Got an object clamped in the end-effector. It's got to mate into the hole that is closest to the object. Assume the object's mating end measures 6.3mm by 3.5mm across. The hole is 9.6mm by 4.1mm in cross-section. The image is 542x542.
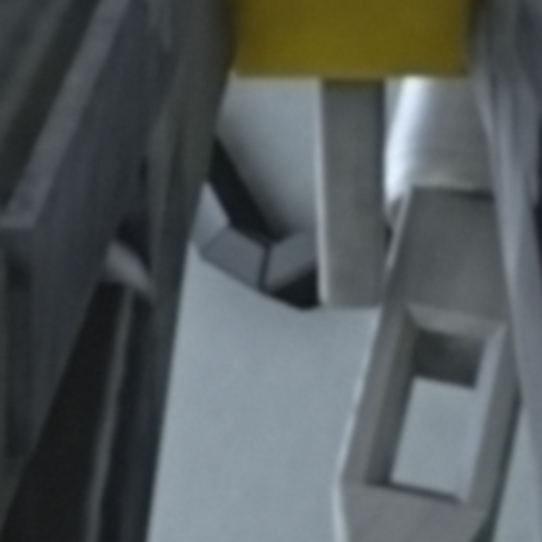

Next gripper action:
Swing the object's tail end 5° to the near side, pivoting on its leading end. Twist it 13° clockwise, as seen from its tail end. Move the object 4.8 mm right and 6.4 mm to the near side. Then slide it straight in.
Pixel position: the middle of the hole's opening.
[435, 402]
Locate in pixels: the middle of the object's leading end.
[353, 282]
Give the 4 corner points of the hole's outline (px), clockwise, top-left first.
[414, 314], [493, 330], [457, 493], [375, 476]
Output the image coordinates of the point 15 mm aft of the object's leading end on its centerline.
[352, 136]
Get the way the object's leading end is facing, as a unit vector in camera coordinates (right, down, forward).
[-0.01, 0.56, 0.83]
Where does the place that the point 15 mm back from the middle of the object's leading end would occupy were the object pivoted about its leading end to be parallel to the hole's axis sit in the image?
[353, 156]
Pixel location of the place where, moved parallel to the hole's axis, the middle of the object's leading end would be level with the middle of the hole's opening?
[353, 295]
